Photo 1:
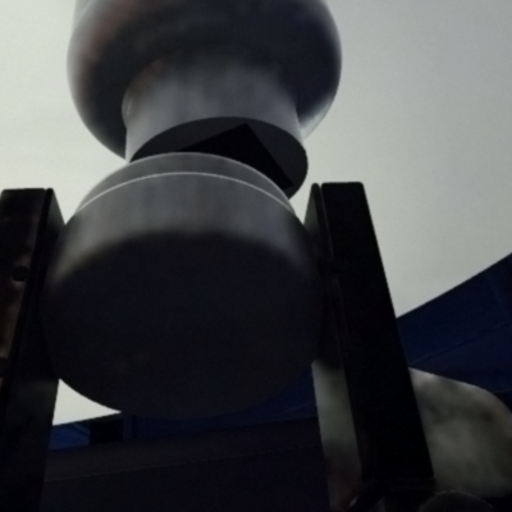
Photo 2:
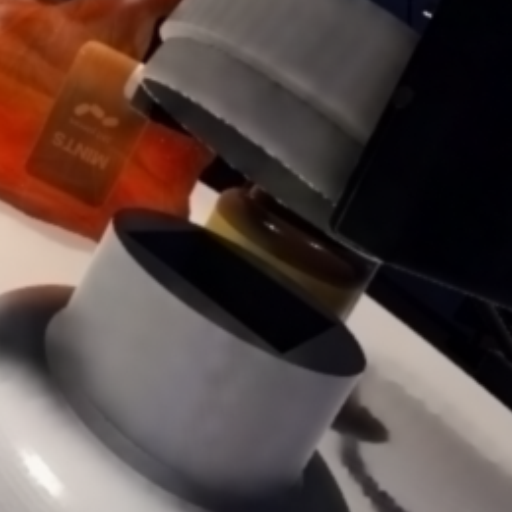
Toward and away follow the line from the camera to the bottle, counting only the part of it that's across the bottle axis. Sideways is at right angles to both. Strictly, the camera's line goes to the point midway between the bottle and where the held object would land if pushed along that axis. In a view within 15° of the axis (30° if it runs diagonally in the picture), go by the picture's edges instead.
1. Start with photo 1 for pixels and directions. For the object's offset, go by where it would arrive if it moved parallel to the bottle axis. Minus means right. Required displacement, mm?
-6 mm
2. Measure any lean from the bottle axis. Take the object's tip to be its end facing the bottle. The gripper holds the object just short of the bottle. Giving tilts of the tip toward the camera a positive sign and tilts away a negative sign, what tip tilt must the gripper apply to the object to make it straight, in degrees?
+15.5°
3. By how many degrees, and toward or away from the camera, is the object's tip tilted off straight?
15.5 degrees, away from the camera.
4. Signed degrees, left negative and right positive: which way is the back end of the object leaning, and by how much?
-2.6°
